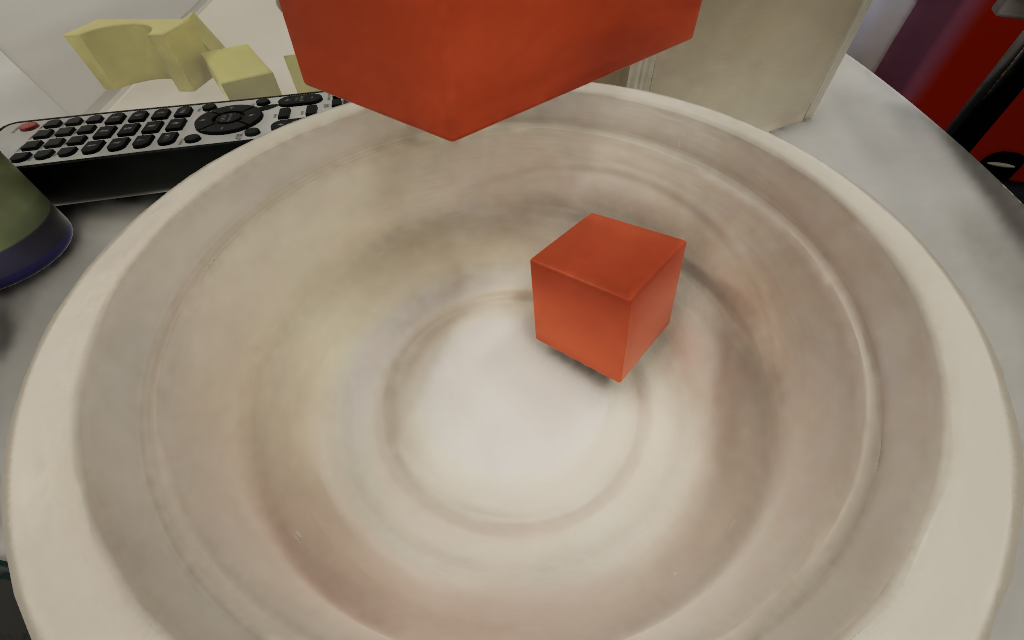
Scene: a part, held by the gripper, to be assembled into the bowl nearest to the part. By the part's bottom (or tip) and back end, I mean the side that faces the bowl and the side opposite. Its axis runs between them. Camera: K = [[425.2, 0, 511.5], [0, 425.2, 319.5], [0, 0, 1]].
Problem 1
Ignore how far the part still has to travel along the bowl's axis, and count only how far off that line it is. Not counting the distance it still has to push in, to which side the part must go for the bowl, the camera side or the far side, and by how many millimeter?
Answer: To the camera side, 9.8 mm.
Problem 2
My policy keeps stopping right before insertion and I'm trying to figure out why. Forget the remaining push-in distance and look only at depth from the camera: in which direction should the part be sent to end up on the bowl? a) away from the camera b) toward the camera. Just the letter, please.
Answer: b
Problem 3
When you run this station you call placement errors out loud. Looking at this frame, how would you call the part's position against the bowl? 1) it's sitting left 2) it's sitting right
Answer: 2
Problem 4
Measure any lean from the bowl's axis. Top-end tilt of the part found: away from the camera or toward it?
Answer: The top end is tilted 4° away from the camera.
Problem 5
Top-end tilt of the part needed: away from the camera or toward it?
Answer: The top end needs tilting 4° toward the camera.
